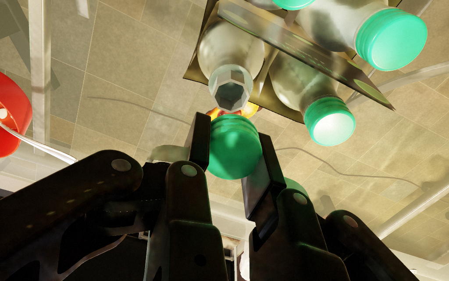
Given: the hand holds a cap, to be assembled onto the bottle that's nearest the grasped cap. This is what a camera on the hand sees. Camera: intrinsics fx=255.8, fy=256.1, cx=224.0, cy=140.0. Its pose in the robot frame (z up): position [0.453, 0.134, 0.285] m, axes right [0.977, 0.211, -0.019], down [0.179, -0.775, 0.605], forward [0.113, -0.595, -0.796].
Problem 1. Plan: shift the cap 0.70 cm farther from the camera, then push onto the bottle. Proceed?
No. That move goes the wrong way. Swing the cap's rear end 2.4 degrees left and 6.7 degrees farther from the camera, pivoting on its leading end. Shift the cap 0.70 cm closer to the camera. Then push it straight on.

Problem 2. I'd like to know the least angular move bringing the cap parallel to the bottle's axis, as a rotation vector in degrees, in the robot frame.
[7, -1, 0]

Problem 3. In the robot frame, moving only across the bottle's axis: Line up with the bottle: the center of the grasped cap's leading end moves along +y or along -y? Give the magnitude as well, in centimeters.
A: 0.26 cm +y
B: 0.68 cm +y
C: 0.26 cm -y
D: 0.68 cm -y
B

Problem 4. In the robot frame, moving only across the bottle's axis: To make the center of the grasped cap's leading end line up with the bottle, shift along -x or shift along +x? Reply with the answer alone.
-x

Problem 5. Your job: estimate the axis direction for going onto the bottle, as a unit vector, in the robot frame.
[0.00, 0.00, -1.00]
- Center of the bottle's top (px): (230, 96)
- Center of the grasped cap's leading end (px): (230, 138)
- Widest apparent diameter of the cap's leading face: 55 px
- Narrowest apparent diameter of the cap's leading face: 48 px
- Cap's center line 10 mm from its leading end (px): (231, 150)
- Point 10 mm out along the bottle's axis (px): (230, 106)
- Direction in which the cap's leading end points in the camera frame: [-0.02, -0.51, 0.86]
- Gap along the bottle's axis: 2.78 cm
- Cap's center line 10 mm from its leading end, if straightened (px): (230, 152)
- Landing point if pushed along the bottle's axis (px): (230, 108)
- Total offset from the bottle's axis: 0.70 cm
